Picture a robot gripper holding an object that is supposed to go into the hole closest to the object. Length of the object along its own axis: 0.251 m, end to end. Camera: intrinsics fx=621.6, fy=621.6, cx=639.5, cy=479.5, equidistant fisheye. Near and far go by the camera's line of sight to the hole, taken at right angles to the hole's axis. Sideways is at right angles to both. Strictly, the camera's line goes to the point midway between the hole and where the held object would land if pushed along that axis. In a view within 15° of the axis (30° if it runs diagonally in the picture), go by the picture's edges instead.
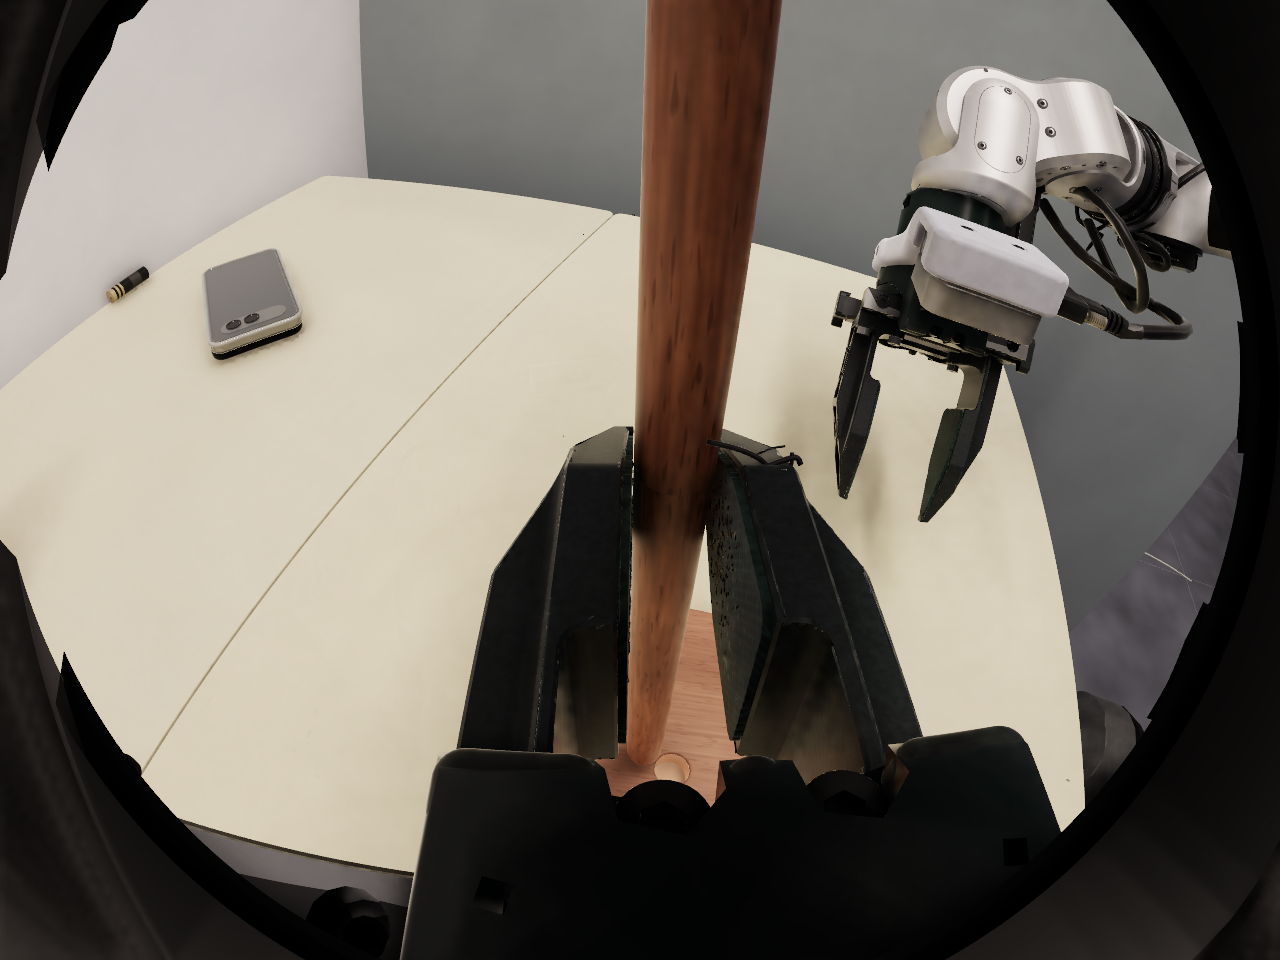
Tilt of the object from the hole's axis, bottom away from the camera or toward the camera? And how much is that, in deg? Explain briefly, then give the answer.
If it were straight, the object would be seen about 21° from end-on
It's seen about 15° from end-on
Its back end leans 21 - 15 = 6° toward the camera, so its bottom points away from the camera
Answer: away, 6°
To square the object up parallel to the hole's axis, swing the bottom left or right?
left
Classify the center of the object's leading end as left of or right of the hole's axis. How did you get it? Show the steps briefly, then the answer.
Bottom at (644, 749), hole at (672, 769)
Gap along the axis ≈ 6.0 mm
Pushed straight in, it lands at (642, 754)
Its miss has a component of 33.2 px left
Scale that way ≈ 2.76 px/mm
Offset = 33.2 / 2.76 = 12.0 mm
Answer: left
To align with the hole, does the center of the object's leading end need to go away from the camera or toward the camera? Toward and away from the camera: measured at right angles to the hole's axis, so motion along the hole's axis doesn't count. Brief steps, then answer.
Bottom at (644, 749), hole at (672, 769)
Gap along the axis ≈ 6.0 mm
Pushed straight in, it lands at (642, 754)
Its miss has a component of 2.6 px away from the camera
Scale that way ≈ 2.53 px/mm
Offset = 2.6 / 2.53 = 1.0 mm
Answer: toward
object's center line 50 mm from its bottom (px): (649, 703)
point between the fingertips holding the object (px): (666, 438)
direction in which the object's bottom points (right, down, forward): [-0.02, 0.64, 0.76]
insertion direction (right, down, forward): [-0.11, 0.70, 0.70]
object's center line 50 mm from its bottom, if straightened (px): (663, 689)
